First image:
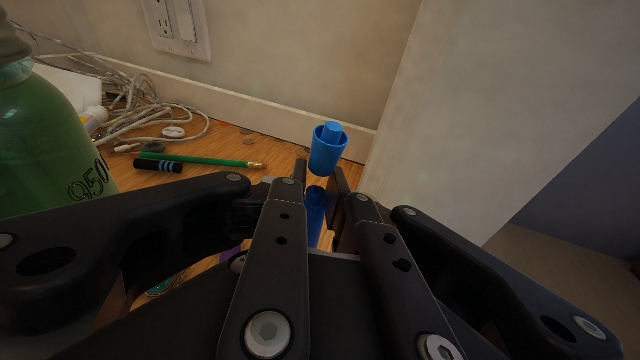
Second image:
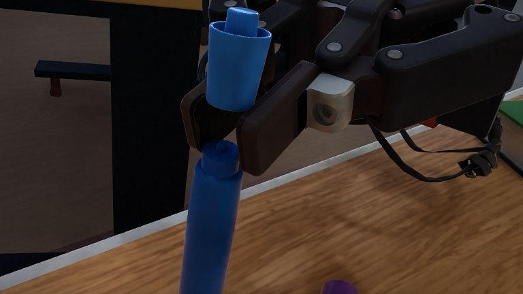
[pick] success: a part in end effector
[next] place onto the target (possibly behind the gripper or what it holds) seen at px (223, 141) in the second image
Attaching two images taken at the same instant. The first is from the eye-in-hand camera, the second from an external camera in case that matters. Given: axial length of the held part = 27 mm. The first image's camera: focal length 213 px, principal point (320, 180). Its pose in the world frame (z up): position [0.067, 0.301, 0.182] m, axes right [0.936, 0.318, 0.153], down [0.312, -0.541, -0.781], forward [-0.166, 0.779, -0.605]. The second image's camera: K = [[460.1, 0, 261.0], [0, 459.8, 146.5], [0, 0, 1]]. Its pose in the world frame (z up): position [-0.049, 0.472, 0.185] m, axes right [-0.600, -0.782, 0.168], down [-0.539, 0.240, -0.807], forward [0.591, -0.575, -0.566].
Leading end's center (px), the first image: (320, 167)
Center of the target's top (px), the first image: (316, 187)
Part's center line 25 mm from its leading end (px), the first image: (332, 129)
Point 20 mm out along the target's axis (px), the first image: (322, 158)
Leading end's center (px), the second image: (230, 102)
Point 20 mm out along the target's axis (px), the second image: (231, 86)
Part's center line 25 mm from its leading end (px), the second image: (242, 18)
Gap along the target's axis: 14.3 mm
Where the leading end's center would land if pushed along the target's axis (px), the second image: (224, 141)
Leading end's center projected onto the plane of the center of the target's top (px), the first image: (316, 187)

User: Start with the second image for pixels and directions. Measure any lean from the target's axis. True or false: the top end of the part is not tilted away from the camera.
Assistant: False

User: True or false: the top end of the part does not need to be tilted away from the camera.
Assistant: True

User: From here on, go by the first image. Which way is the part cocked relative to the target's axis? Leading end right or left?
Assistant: Left

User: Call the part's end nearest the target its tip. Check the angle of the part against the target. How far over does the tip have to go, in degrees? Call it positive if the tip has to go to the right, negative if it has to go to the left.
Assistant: +6°
